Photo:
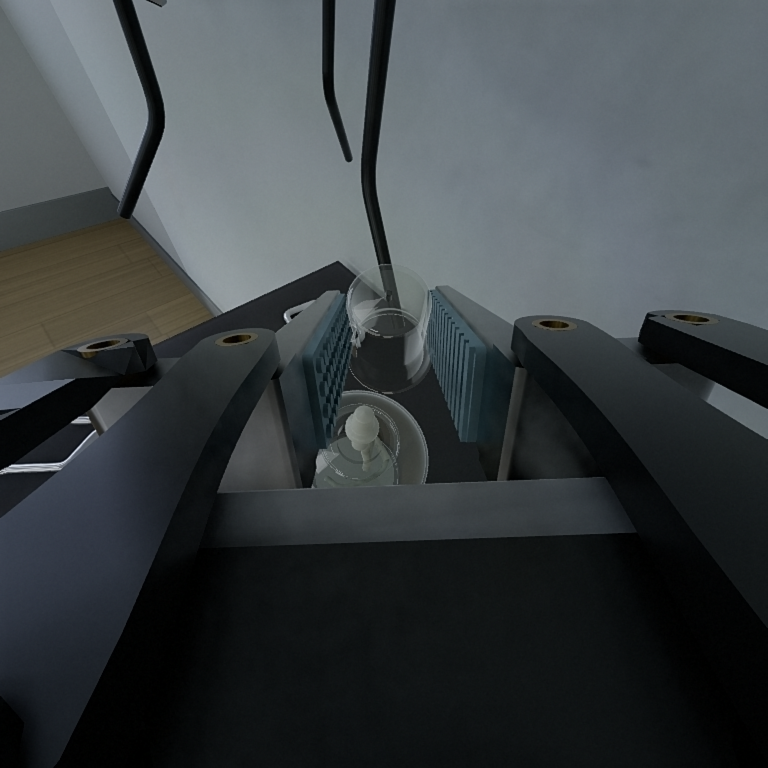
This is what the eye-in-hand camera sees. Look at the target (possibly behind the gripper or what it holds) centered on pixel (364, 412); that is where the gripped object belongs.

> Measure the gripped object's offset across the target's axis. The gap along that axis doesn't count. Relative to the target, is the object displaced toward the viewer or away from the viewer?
Away from the viewer
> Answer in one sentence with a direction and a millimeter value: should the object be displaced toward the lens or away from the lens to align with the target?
It should be displaced 9.8 mm toward the lens.
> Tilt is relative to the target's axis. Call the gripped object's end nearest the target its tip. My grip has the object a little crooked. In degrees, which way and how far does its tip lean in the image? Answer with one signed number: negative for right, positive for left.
-6°
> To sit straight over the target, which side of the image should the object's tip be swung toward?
Left
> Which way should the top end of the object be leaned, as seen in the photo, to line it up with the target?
Right
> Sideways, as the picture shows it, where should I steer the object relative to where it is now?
Further left
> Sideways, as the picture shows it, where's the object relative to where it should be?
Too far right
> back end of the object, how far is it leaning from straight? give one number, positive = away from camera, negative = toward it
-17°
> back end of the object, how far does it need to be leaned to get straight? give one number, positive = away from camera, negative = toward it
+17°
